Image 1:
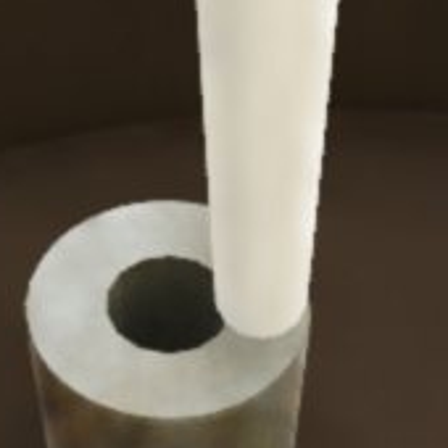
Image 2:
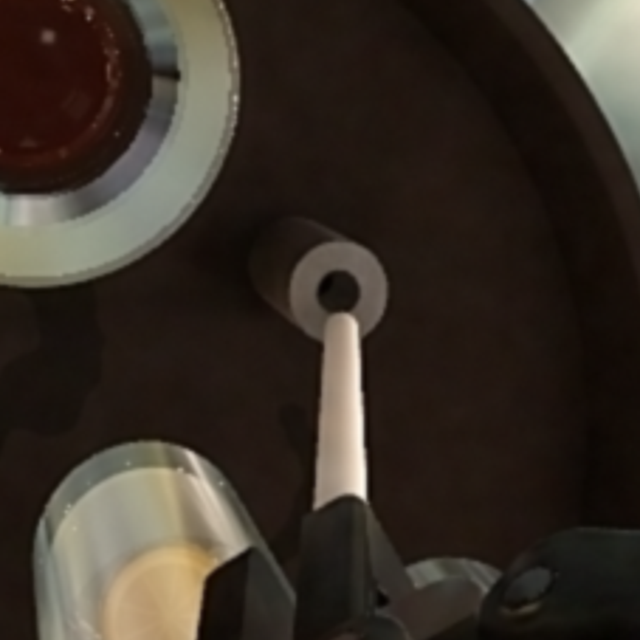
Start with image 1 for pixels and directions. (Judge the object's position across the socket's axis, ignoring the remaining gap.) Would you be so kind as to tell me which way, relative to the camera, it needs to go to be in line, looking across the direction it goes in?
Away from the camera
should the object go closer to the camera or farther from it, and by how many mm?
farther from the camera, 1.5 mm
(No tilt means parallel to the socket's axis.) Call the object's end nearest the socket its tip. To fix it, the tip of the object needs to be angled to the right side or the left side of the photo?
It needs to be angled to the left side.
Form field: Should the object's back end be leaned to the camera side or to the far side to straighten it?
The back end should be leaned 15° to the far side.
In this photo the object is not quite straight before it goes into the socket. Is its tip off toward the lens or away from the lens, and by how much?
Away from the lens, 15°
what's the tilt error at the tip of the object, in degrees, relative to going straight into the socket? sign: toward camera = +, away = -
-15°
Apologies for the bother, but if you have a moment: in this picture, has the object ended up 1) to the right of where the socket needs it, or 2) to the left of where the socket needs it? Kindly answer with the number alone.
1
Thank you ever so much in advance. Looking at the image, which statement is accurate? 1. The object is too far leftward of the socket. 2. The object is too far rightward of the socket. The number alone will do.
2
